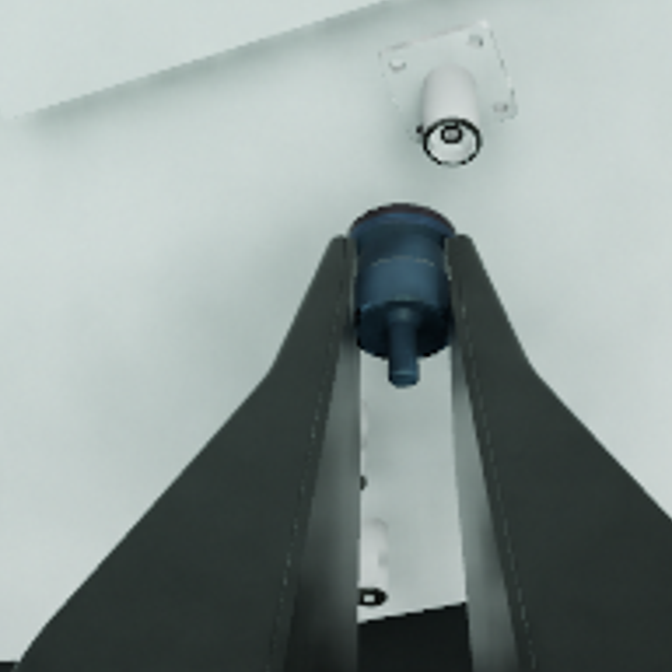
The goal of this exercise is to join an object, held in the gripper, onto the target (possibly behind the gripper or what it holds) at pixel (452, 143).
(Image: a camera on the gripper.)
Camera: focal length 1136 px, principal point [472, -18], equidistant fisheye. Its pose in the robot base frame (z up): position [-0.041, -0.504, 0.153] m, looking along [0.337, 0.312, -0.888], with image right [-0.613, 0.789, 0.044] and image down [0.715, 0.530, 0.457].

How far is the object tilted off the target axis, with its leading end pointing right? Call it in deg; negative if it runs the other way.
-1

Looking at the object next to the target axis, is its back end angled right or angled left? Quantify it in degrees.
right, 1 deg

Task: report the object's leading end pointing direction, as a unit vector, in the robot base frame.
[-0.12, -0.10, -0.99]

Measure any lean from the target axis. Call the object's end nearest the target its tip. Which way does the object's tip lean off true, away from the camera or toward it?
Toward

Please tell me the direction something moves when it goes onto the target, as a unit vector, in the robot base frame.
[0.00, 0.00, -1.00]

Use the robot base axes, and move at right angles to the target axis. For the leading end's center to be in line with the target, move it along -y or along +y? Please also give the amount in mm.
+y, 5.2 mm

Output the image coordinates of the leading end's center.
[401, 238]

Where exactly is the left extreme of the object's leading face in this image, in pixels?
[345, 239]

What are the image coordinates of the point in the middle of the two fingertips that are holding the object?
[408, 275]

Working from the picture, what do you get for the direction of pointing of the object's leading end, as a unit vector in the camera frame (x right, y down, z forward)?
[-0.05, -0.59, 0.81]

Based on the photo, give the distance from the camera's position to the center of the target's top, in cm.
16.0 cm

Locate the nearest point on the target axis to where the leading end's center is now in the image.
[457, 233]

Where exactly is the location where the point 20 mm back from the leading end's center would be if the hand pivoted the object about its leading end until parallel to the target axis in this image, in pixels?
[401, 351]

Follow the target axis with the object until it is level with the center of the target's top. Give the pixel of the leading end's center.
[402, 148]

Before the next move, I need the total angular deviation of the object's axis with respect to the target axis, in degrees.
9 deg
